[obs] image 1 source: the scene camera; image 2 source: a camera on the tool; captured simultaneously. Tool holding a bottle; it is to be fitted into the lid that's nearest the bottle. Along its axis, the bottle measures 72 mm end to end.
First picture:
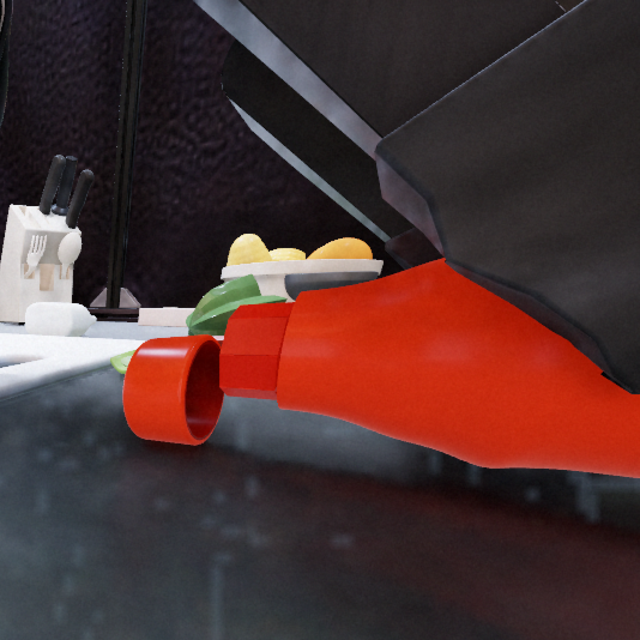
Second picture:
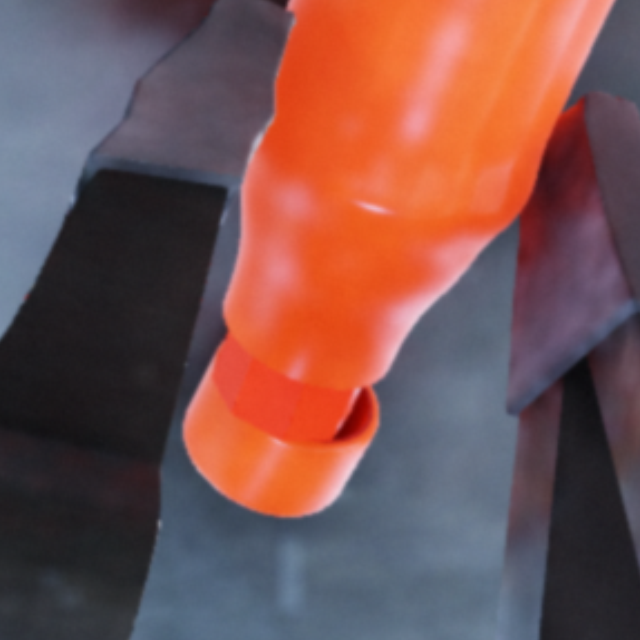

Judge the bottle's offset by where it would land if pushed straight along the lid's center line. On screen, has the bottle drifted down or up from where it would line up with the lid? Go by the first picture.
Up

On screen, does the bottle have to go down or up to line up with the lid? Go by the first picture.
Down

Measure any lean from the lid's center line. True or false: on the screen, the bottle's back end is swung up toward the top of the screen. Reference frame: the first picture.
False

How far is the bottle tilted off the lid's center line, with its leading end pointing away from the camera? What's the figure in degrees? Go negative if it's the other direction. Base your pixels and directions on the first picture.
-4

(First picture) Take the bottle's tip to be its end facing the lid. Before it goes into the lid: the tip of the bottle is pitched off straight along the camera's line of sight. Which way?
Toward the lens

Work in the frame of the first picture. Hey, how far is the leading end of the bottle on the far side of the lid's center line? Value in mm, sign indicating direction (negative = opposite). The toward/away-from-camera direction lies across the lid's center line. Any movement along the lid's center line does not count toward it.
+3

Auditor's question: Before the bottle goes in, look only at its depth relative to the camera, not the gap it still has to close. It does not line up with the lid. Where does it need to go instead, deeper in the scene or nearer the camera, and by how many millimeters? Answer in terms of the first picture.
Nearer the camera, 3 mm

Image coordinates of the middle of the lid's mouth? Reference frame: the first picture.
(206, 391)

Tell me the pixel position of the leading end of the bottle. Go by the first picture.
(233, 352)

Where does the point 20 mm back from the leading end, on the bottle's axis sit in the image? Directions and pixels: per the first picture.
(379, 353)

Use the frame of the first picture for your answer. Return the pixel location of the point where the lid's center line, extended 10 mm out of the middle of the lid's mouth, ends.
(267, 393)

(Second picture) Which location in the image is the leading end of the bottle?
(280, 395)

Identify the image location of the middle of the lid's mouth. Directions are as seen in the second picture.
(299, 384)

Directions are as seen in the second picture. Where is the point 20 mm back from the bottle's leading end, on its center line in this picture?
(343, 248)

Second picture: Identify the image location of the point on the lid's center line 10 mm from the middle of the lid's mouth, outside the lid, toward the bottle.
(334, 320)

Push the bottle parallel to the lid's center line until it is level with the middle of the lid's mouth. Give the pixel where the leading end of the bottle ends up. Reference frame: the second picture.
(270, 414)

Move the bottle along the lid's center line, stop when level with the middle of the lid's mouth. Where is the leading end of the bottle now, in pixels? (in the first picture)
(216, 352)

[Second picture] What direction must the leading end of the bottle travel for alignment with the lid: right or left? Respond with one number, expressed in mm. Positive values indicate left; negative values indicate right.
-1

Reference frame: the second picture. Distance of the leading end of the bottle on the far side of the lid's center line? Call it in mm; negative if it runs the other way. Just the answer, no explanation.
-8

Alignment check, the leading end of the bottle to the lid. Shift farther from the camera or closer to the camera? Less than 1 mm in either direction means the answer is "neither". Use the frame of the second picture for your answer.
farther

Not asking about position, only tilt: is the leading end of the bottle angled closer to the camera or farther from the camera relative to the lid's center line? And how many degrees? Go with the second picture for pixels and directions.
2 degrees closer

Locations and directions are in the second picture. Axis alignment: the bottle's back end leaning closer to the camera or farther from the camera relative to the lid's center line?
farther
